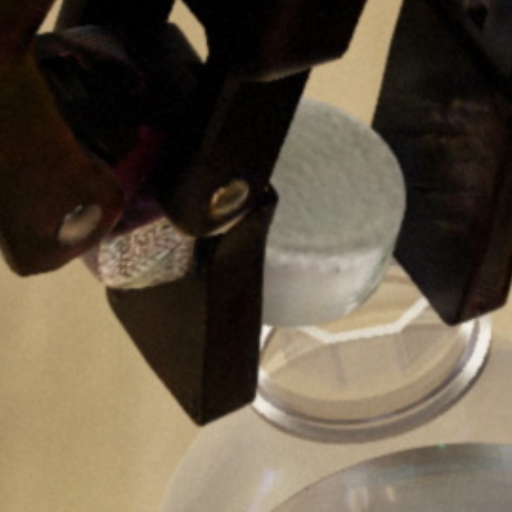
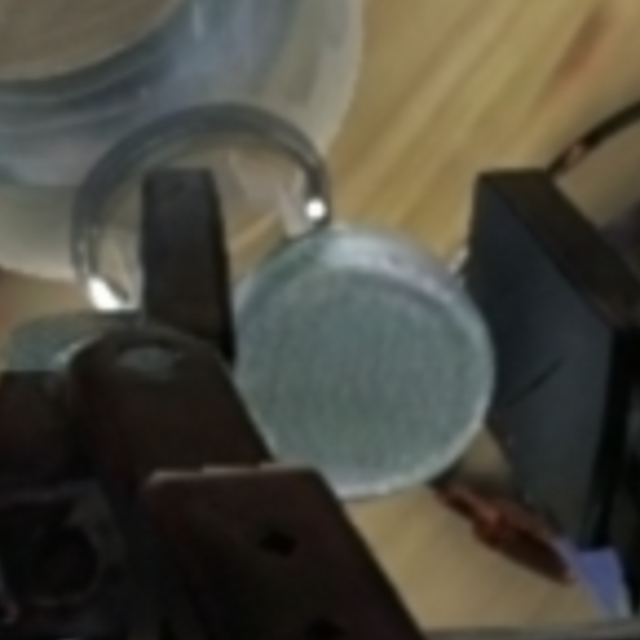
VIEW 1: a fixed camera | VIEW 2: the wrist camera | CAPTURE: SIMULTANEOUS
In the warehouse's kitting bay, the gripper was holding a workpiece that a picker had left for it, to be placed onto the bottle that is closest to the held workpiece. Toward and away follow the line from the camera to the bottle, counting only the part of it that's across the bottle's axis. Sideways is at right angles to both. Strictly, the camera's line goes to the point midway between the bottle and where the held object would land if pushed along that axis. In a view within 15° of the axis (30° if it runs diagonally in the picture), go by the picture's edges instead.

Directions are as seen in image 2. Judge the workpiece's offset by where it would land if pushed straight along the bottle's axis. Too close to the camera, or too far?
Too far.
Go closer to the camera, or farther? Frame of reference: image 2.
Closer.
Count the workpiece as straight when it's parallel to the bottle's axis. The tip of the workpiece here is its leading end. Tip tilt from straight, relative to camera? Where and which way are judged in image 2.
18° away from the camera.
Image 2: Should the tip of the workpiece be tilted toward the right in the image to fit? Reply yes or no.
no
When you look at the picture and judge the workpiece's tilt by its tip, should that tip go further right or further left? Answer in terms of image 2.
The tip should go further left.
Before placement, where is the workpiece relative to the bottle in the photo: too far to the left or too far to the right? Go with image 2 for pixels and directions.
It's too far to the right.
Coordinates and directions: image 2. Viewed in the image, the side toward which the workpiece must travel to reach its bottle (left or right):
Left
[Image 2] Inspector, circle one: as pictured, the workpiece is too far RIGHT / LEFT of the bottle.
Right
